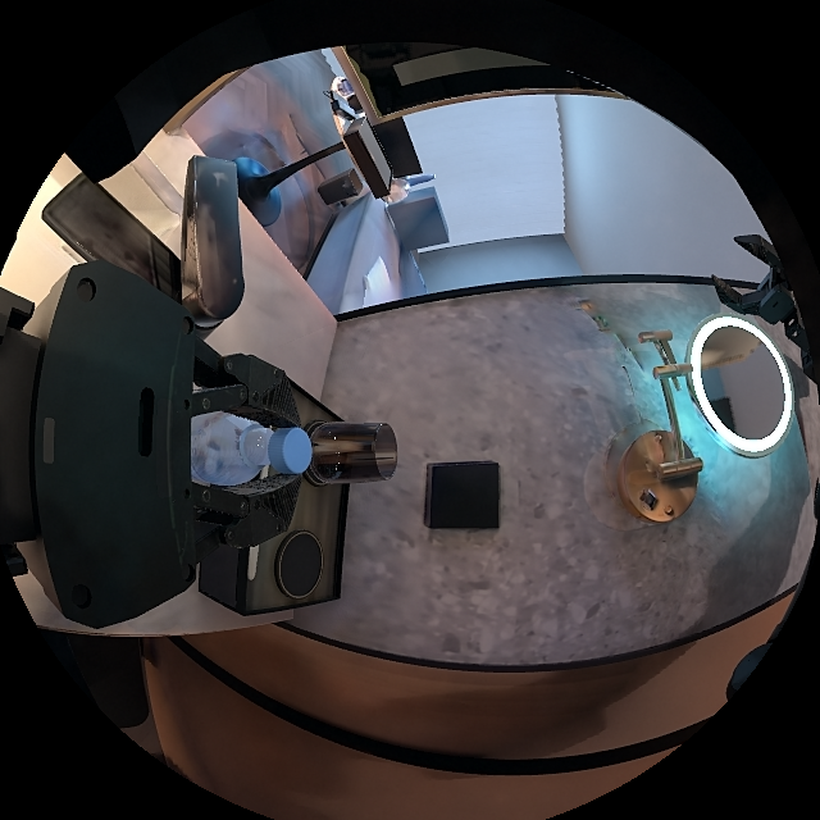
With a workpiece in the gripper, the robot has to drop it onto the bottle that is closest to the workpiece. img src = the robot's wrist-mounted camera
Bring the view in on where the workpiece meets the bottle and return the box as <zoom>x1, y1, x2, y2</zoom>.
<zoom>210, 390, 340, 520</zoom>
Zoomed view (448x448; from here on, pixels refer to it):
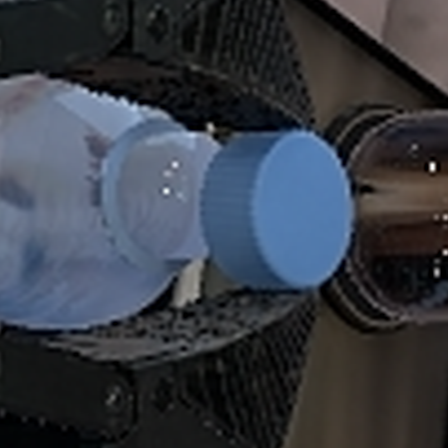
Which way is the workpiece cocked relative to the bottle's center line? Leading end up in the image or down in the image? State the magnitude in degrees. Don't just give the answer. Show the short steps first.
Leading end at (253, 210)
10 mm back along its center line: (291, 210)
If it were straight, that would be at (291, 210)
The difference has a component of 0.2 px down in the image
At about 5.25 px/mm, that's 0.2 / 5.25 = 0.0 mm
Its tail end leans asin(0.0 / 10) = 0° that way
Final answer: 0 degrees
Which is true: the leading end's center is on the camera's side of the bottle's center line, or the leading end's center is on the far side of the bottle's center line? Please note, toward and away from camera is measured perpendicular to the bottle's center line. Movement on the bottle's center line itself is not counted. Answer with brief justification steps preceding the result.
Leading end at (253, 210), bottle at (195, 195)
Gap along the axis ≈ 11.2 mm
Pushed straight on, it lands at (214, 210)
Its miss has a component of 18.2 px away from the camera
Scale that way ≈ 3.5 px/mm
Offset = 18.2 / 3.5 = 5.2 mm
Final answer: far side
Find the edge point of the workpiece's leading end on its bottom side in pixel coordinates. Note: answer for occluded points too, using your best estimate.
(257, 287)
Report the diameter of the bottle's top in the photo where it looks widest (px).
128 px
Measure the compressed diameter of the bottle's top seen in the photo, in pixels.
90 px
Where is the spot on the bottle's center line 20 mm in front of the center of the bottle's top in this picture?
(268, 193)
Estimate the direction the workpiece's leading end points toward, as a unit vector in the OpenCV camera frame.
[-0.95, 0.08, 0.31]
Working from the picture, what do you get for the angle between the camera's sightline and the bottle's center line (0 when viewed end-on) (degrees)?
44 degrees
